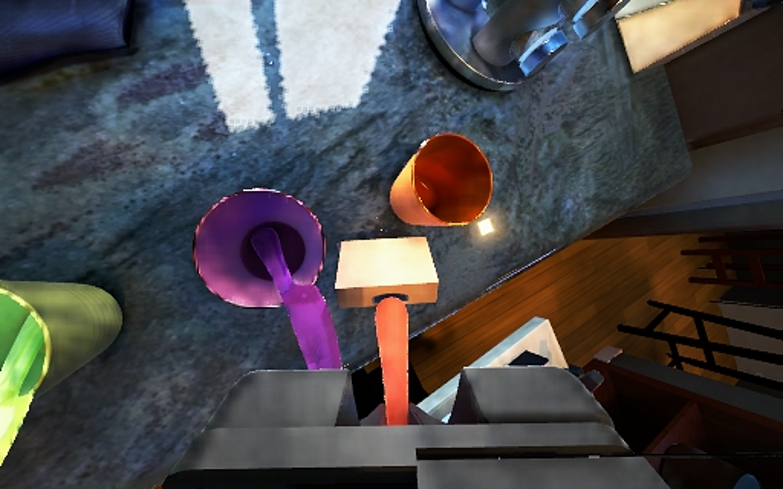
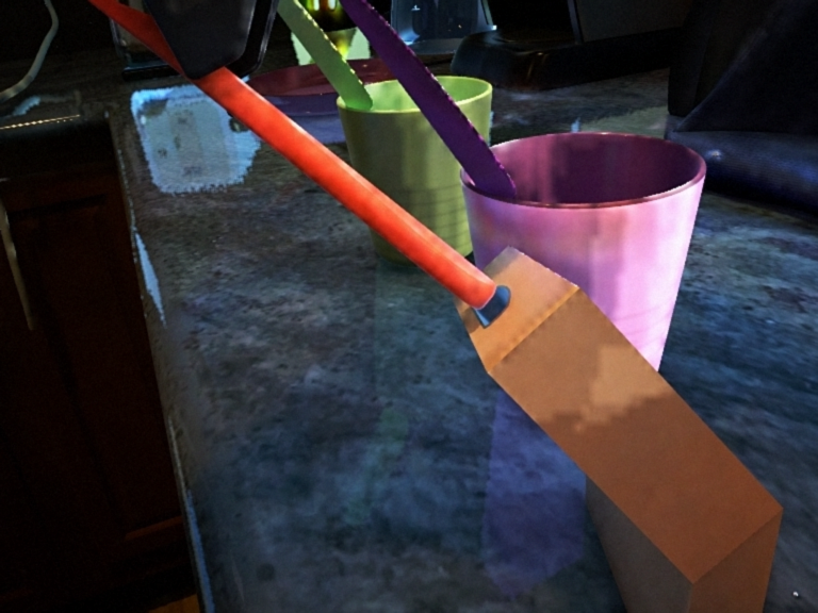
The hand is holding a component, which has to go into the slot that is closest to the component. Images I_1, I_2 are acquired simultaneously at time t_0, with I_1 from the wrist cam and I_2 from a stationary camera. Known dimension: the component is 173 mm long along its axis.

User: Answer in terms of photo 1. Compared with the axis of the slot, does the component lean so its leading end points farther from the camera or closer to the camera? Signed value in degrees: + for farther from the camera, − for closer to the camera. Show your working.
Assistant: If it were straight, the component would be seen about 48° from end-on
It's seen about 56° from end-on
Its rear end leans 56 - 48 = 8° farther from the camera, so its leading end points closer to the camera
=> -8
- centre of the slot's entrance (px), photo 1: x=390, y=297
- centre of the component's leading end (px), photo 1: x=390, y=298
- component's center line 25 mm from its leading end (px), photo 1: x=393, y=330
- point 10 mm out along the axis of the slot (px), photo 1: x=391, y=308
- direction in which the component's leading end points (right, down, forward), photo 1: [-0.06, -0.69, 0.72]
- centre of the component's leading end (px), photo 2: x=488, y=298
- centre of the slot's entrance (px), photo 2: x=492, y=302
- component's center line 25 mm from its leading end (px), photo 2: x=399, y=227
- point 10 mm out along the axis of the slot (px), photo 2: x=461, y=270
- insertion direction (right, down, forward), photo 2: [0.69, 0.71, 0.14]
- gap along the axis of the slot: 1.3 mm
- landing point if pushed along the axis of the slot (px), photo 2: x=493, y=302
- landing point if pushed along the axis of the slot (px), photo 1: x=390, y=297
